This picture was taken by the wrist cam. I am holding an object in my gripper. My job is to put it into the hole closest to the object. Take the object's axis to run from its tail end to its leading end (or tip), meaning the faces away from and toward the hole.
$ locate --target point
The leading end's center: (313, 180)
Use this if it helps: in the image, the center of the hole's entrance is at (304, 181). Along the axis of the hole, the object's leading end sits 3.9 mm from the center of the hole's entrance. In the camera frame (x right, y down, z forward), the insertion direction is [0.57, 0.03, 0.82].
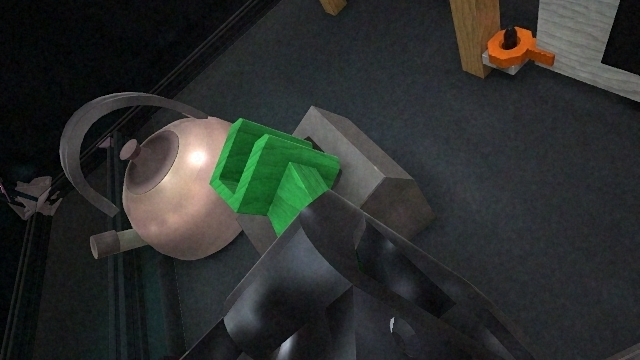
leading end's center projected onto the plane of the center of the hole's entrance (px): (318, 180)
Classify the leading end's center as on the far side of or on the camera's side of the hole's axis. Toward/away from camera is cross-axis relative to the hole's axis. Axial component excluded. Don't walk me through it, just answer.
camera's side
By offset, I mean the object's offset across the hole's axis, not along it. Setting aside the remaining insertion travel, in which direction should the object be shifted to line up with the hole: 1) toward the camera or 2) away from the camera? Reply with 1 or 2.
2
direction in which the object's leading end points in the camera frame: [0.67, 0.16, 0.72]
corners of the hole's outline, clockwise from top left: (306, 133), (345, 174), (302, 228), (269, 186)
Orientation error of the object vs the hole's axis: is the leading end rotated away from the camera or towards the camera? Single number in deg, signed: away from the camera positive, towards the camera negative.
-8
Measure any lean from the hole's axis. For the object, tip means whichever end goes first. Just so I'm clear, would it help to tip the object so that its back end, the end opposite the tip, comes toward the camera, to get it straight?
Yes
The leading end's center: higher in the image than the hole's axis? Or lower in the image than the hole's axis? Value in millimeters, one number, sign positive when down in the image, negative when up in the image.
-0.6
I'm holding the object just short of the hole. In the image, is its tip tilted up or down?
Down
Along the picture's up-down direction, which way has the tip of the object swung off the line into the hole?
Downward
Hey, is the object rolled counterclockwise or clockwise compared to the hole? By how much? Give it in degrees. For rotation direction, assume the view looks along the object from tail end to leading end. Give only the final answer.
counterclockwise, 16 deg
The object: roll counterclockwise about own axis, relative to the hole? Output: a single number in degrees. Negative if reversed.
+16
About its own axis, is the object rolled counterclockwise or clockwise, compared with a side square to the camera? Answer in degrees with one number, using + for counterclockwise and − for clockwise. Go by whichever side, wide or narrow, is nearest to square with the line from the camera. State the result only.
-16
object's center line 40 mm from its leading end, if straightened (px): (244, 176)
